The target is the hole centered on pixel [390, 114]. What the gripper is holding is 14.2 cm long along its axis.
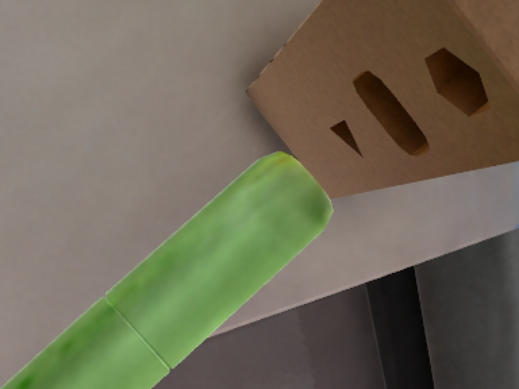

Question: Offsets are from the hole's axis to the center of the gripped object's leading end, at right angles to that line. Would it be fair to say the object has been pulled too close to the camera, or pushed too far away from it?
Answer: pulled
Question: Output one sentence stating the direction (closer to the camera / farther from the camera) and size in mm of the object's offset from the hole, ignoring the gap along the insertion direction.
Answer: The object is 8.7 mm closer to the camera.
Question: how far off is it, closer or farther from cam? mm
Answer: closer, 8.7 mm
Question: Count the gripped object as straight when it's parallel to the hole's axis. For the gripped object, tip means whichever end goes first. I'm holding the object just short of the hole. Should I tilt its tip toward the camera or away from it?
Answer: Toward the camera.
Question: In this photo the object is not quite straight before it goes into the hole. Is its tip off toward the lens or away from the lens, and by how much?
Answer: Away from the lens, 3.3°
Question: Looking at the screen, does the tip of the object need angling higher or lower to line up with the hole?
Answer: Lower
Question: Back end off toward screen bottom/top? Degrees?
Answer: Toward screen bottom, 2.8°
